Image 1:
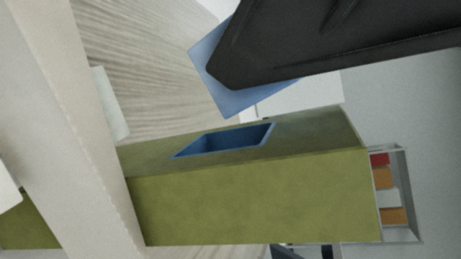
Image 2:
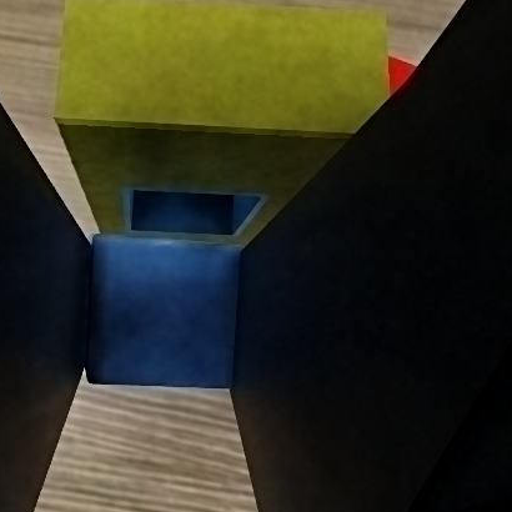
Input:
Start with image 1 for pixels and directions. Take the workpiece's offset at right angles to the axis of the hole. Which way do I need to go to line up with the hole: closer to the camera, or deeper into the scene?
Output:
Closer to the camera.
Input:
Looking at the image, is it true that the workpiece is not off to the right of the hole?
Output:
No
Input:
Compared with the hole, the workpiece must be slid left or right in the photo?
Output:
Left
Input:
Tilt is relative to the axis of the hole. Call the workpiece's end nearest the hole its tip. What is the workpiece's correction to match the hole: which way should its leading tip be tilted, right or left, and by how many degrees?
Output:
Left, 14.9 degrees
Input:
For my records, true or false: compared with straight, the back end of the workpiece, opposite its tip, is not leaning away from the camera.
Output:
False
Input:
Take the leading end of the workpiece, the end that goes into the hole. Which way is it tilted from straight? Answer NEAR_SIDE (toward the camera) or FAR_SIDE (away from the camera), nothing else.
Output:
NEAR_SIDE
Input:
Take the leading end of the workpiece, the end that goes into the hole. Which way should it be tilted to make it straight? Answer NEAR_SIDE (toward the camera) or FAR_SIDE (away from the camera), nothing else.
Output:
FAR_SIDE
